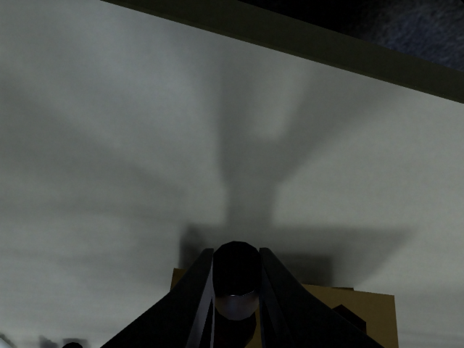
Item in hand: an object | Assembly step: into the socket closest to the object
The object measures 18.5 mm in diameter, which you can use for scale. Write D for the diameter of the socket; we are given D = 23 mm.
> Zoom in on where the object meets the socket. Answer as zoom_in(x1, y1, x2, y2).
zoom_in(170, 168, 350, 348)
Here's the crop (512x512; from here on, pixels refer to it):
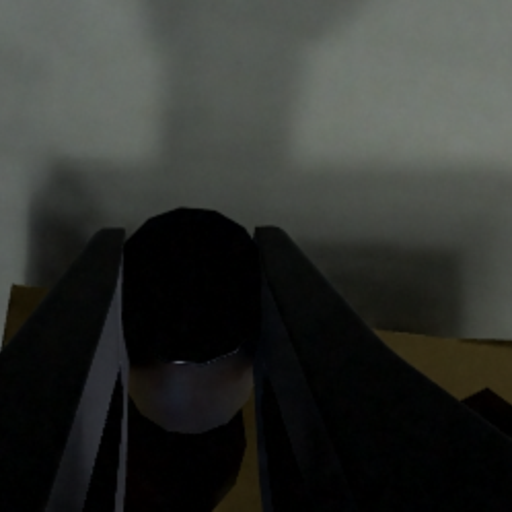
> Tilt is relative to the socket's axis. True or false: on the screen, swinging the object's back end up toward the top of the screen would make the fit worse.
True
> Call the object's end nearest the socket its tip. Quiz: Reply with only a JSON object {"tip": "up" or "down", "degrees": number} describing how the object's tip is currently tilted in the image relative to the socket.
{"tip": "down", "degrees": 2}
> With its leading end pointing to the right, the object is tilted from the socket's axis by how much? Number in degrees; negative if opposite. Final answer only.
6
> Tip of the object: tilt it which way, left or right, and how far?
6° to the left
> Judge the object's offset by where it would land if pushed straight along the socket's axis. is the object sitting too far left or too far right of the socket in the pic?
too far right
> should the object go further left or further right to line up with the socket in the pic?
further left
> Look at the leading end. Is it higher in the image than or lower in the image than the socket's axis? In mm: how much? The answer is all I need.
Higher, 9.0 mm
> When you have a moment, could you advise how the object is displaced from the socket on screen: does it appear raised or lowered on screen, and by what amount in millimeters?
Raised, 9.0 mm
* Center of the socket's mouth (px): [162, 434]
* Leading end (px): [189, 362]
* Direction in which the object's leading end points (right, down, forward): [0.01, 0.47, 0.88]
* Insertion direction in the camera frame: [-0.10, 0.43, 0.90]
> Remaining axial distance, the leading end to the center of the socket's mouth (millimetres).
Can't tell exactly when looking along the axis: roughly 0 to 10 mm. A side view would settle it.
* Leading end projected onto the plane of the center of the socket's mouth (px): [187, 364]
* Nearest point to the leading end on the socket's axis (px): [163, 433]
